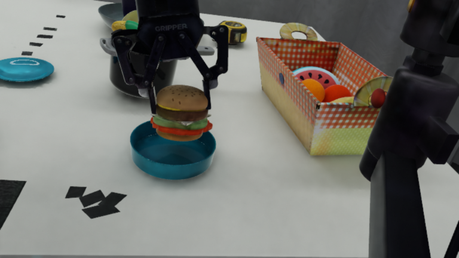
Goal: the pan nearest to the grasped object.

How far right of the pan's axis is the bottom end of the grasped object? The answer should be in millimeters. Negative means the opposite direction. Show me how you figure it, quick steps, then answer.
Leading end at (179, 133), pan at (173, 139)
Gap along the axis ≈ 8.8 mm
Pushed straight in, it lands at (178, 139)
Its miss has a component of 4.5 px right
Scale that way ≈ 0.75 px/mm
Offset = 4.5 / 0.75 = 6.0 mm
Answer: +6.0
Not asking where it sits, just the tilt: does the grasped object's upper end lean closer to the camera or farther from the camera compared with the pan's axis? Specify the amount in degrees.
12° farther
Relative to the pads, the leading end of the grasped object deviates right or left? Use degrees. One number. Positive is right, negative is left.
-13
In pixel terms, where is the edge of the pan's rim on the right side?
(215, 143)
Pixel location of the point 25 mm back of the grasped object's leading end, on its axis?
(180, 116)
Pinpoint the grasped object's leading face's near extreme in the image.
(178, 142)
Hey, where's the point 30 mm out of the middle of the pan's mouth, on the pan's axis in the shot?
(175, 120)
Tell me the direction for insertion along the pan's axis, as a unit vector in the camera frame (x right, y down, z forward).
[-0.15, 0.85, 0.51]
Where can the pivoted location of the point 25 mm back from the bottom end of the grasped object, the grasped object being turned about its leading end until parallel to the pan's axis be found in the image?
(180, 117)
